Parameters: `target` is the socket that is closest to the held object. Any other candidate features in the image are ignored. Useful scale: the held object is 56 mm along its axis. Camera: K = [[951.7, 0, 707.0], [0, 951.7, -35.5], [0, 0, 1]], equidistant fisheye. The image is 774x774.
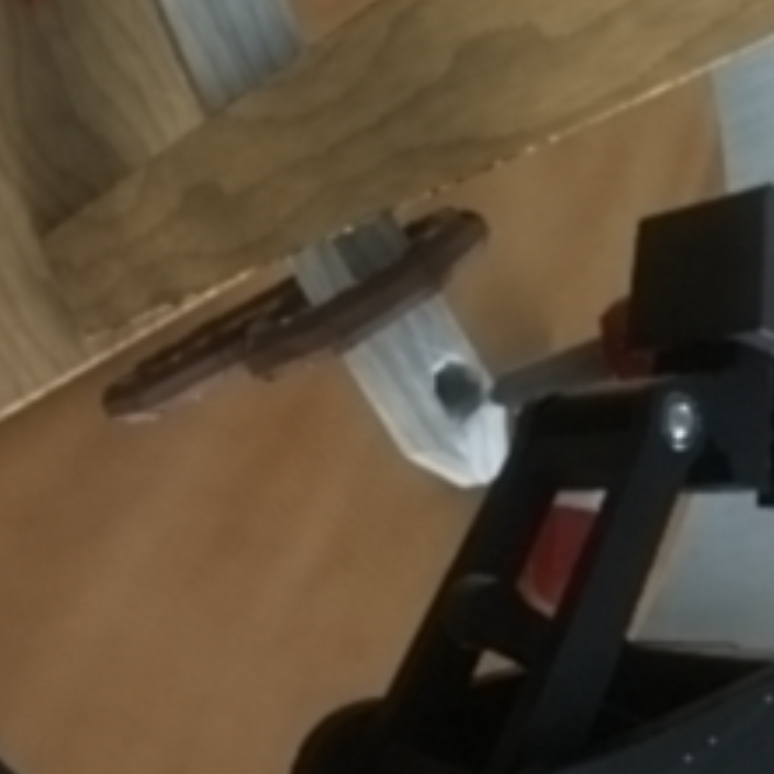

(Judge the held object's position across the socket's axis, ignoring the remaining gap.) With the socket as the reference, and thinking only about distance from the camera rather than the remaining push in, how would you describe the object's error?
Further from the camera than the target
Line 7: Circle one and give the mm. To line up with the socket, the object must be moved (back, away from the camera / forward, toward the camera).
Forward, toward the camera, 2.2 mm
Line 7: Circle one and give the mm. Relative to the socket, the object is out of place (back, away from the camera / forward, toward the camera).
Back, away from the camera, 2.2 mm
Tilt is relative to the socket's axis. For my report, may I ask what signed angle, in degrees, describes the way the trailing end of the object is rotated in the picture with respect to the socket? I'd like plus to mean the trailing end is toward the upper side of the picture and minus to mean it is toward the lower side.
+5°
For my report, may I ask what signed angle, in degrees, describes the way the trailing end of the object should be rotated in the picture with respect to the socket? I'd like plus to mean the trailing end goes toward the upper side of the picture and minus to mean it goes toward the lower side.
-5°
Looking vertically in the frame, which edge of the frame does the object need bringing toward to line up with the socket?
The top edge
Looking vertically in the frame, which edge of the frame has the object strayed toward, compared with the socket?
The bottom edge
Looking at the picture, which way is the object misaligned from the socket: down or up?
Down
